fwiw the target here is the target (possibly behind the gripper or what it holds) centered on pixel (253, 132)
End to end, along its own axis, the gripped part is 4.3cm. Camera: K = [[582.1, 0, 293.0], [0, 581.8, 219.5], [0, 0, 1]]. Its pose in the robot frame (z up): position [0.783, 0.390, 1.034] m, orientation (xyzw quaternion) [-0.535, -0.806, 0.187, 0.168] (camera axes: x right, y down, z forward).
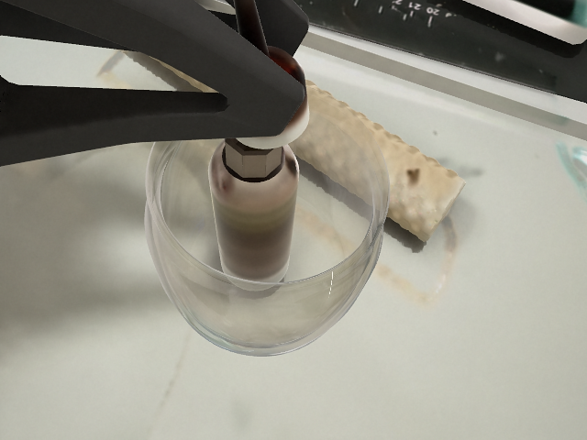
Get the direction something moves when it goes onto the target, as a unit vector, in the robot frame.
[0.00, 0.00, -1.00]
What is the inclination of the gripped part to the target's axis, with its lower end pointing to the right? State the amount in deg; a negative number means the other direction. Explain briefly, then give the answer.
Lower end at (269, 120)
30 mm back along its center line: (248, 23)
If it were straight, that would be at (274, 29)
The difference has a component of 26.2 px to the left
At about 4.83 px/mm, that's 26.2 / 4.83 = 5.4 mm
Its rear end leans asin(5.4 / 30) = 10° that way, so its lower end points to the right
So: 10
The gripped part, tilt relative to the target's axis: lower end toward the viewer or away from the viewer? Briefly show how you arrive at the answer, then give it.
If it were straight, the gripped part would be seen about 39° from end-on
It's seen about 43° from end-on
Its rear end leans 43 - 39 = 4° away from the viewer, so its lower end points toward the viewer
So: Toward
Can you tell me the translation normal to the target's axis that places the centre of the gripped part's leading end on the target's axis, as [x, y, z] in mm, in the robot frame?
[1.4, -3.8, 0.0]
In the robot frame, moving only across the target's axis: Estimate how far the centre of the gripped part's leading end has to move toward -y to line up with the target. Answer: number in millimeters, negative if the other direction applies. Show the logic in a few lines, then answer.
Move to the right ≈ -4.0 mm, along [-0.37, 0.93, 0.00]
Move away from the viewer ≈ 0.1 mm, along [-0.93, -0.37, 0.00]
y: -4.0 × 0.93 + 0.1 × -0.37 = -3.8 mm
So: 3.8
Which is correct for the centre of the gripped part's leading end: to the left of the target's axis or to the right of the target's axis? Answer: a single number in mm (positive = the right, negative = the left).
4.0
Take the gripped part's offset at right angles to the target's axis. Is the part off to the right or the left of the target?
It's off to the right.
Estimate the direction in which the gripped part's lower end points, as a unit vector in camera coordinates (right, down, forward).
[0.11, 0.54, 0.84]
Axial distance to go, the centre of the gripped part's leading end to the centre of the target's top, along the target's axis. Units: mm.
5.0 mm
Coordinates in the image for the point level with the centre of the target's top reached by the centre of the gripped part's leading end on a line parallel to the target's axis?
(269, 133)
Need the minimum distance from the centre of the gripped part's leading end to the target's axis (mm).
4.0 mm
